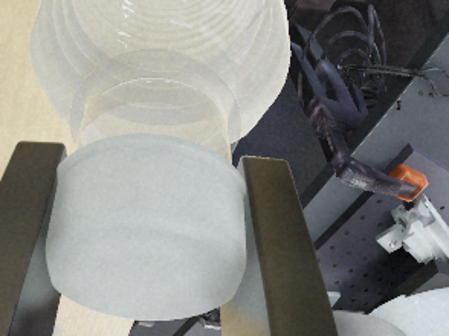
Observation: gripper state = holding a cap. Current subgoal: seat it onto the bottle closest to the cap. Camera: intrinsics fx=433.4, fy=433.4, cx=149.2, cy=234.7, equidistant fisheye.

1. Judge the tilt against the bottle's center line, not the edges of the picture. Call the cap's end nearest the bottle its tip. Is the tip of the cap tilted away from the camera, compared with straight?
No
